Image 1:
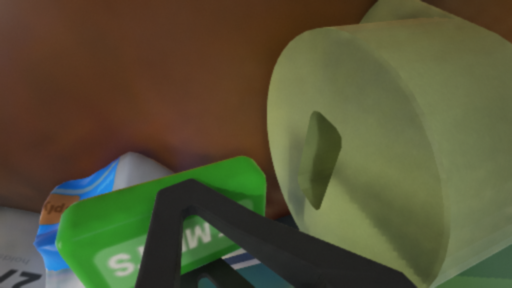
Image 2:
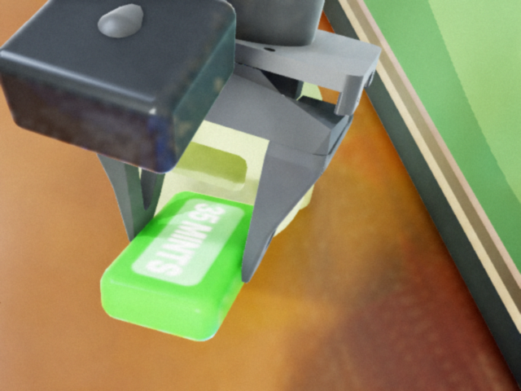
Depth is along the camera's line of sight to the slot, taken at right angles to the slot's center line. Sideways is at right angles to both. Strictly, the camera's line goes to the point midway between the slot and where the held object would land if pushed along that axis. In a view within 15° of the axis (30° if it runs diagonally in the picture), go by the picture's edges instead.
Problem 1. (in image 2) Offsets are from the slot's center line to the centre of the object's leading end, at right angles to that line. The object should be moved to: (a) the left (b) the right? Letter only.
a

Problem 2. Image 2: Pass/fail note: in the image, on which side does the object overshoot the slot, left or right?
Right

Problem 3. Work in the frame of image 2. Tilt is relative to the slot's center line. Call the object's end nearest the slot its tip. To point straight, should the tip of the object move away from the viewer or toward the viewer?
toward

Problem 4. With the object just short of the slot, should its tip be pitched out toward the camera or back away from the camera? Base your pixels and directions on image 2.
Out toward the camera

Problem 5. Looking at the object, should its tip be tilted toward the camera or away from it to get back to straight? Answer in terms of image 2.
toward

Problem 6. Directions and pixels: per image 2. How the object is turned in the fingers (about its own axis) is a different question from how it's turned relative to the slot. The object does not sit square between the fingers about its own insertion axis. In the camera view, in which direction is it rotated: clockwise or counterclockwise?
Counterclockwise

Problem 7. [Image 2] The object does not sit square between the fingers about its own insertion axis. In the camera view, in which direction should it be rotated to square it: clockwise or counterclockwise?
Clockwise

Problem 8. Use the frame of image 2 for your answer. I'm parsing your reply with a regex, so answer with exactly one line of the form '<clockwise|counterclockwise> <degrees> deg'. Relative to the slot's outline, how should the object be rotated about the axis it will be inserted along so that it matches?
clockwise 7 deg

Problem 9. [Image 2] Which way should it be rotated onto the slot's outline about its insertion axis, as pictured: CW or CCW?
CW

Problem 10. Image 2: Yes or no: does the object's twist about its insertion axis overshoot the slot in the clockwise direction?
No

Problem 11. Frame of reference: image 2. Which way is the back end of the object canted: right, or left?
It's canted left.

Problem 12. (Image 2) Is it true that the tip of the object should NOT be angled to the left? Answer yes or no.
no
